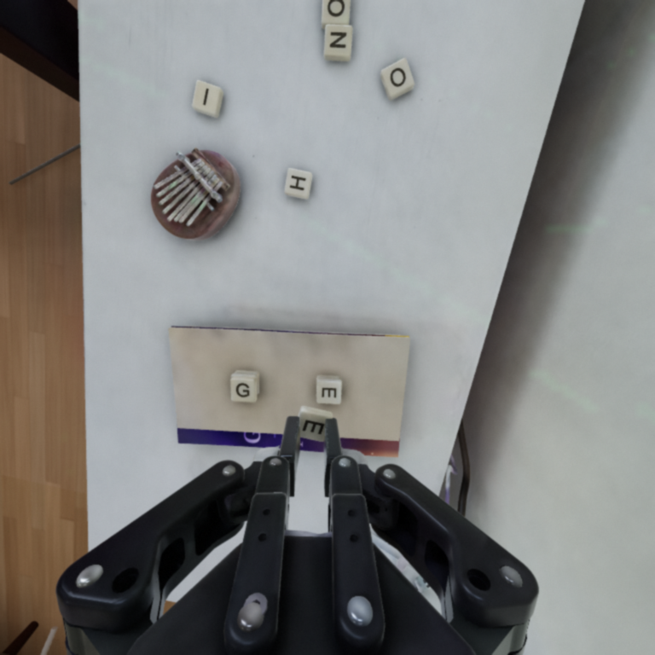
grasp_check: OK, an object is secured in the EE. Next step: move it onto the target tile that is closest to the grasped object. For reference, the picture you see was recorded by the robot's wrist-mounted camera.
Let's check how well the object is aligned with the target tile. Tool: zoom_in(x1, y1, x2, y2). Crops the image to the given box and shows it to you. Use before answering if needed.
zoom_in(270, 350, 390, 470)
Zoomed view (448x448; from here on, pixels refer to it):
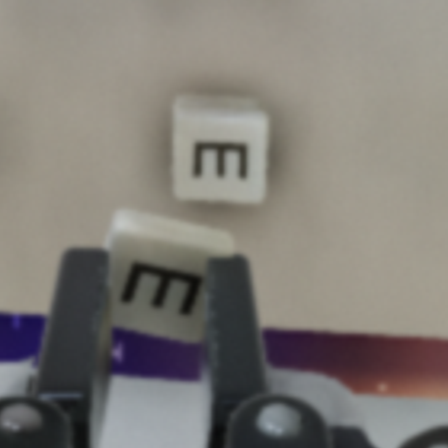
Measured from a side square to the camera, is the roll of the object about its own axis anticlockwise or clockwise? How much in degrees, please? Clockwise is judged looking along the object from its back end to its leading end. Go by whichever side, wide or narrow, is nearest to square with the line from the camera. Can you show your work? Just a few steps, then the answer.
Across its leading end, its midline runs from (100, 254) to (218, 279)
Square to the camera, that would run from (99, 265) to (220, 268)
So it's rolled about 14° clockwise
Answer: 14° clockwise
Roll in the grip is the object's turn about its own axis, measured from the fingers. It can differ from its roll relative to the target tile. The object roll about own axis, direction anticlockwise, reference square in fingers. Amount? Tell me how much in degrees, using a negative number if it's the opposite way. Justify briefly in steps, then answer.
Across its leading end, its midline runs from (100, 254) to (218, 279)
Square in the fingers, that would run from (99, 265) to (220, 268)
So it's rolled about 13° clockwise
Answer: -13
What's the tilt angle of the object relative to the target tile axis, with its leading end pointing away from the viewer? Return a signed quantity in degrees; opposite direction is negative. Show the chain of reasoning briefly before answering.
If it were straight, the object would be seen about 31° from end-on
It's seen about 40° from end-on
Its back end leans 40 - 31 = 9° away from the viewer, so its leading end points toward the viewer
Answer: -9
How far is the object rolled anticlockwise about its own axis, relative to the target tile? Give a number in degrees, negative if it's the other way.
-15
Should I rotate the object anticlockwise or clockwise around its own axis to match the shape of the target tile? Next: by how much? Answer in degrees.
15° anticlockwise
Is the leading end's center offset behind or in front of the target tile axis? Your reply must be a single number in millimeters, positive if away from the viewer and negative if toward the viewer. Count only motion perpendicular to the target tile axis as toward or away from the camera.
-5.6
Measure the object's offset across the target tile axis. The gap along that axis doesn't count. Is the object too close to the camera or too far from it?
Too close
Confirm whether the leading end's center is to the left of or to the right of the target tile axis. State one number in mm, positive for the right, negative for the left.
-7.9
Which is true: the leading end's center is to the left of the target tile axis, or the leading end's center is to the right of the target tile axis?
Left
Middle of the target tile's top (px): (219, 160)
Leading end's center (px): (160, 267)
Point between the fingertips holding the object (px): (151, 308)
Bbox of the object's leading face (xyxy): [86, 205, 235, 325]
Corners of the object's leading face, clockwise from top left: (116, 205), (235, 232), (201, 325), (86, 300)
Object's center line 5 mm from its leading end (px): (159, 288)
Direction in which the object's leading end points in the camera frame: [-0.02, -0.38, 0.93]
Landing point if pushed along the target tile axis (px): (185, 130)
